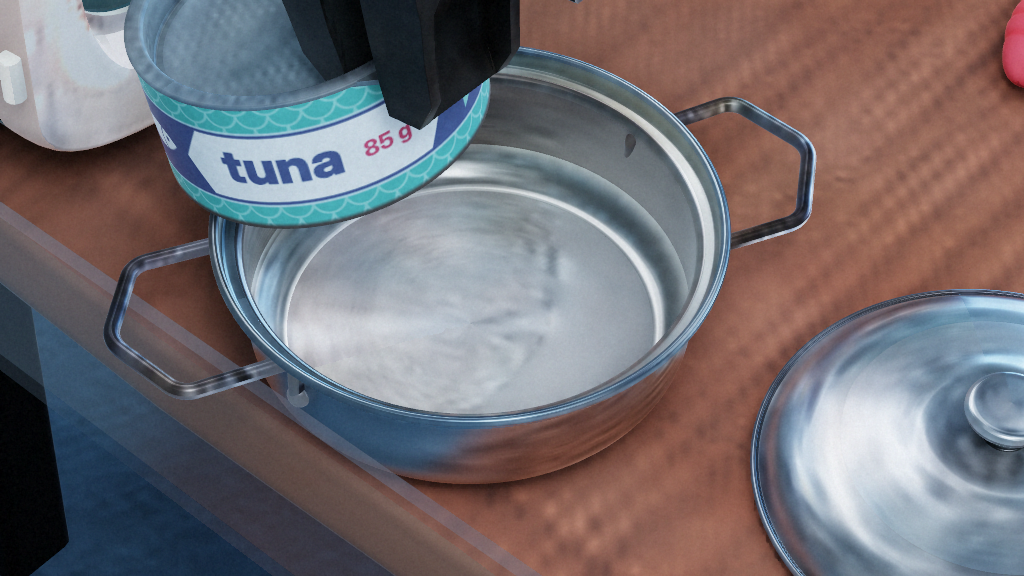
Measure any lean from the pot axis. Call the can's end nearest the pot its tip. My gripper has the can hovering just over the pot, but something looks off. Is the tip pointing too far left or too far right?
Too far right.
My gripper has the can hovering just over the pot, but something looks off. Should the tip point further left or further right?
Further left.
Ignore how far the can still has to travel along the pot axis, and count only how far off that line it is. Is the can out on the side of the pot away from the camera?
Yes
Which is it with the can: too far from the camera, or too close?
Too far from the camera, 20.4 mm.
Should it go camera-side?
Yes.
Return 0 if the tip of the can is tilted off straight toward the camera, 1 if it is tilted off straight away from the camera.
0
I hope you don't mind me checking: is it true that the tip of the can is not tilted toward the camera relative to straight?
No
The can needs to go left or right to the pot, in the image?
Right
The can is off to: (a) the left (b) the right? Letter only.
a
